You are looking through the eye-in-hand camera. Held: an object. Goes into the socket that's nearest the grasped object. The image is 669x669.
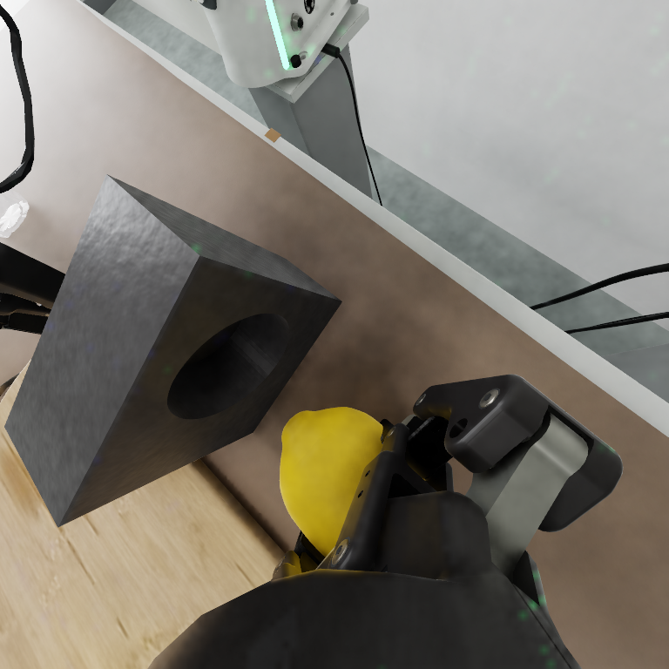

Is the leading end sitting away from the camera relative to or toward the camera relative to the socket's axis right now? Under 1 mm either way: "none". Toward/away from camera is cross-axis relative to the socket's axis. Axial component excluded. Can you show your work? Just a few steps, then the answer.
Leading end at (289, 419), socket at (238, 368)
Gap along the axis ≈ 30.4 mm
Pushed straight in, it lands at (253, 381)
Its miss has a component of 19.7 px away from the camera
Scale that way ≈ 0.81 px/mm
Offset = 19.7 / 0.81 = 24.3 mm
Final answer: away
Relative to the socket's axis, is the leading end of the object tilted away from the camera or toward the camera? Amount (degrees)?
10 degrees toward
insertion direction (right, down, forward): [-0.74, -0.60, 0.31]
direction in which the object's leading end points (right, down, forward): [-0.72, -0.67, 0.15]
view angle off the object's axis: 87 degrees
